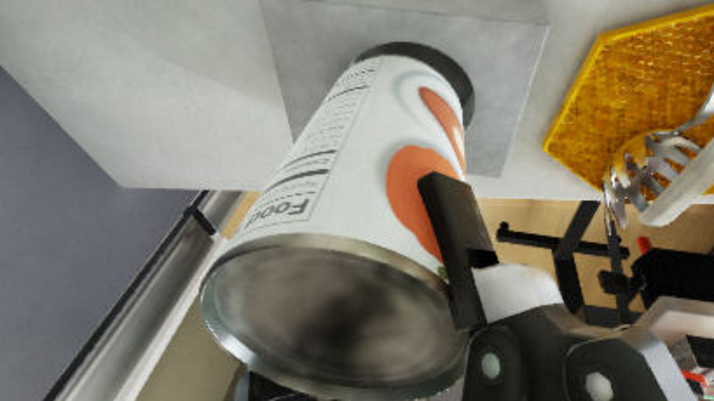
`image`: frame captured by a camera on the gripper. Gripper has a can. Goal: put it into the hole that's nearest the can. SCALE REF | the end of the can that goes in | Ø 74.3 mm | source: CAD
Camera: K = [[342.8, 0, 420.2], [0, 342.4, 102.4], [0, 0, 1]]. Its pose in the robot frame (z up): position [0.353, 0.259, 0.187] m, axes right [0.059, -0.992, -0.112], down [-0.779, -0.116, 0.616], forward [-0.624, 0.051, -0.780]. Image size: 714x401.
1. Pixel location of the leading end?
(395, 117)

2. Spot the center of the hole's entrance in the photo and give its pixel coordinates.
(407, 102)

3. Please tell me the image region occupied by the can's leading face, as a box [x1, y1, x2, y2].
[329, 53, 461, 170]

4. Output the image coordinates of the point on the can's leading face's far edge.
(383, 168)

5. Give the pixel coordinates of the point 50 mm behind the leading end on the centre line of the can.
(378, 178)

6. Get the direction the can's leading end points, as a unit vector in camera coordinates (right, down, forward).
[0.08, -0.48, 0.87]

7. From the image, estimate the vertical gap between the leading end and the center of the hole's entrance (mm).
15.0 mm

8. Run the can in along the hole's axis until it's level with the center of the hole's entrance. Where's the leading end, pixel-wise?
(399, 100)

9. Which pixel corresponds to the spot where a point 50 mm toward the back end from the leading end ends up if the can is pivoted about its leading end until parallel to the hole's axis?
(375, 192)

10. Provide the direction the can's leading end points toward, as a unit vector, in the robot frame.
[-0.17, 0.02, -0.99]

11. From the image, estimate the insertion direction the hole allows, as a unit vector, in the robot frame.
[0.00, 0.00, -1.00]

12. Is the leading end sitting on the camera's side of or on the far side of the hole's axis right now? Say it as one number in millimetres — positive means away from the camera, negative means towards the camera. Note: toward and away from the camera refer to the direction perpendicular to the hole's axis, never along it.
-0.1

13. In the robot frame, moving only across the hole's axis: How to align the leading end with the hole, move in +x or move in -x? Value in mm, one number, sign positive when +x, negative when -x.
-0.9

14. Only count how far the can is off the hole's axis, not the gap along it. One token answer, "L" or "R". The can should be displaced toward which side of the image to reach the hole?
R

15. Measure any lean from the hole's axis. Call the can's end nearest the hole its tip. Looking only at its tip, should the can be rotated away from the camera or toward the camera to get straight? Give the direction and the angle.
Toward the camera, 10°

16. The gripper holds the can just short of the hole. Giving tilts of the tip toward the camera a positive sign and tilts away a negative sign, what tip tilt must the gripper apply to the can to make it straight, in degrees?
+10°
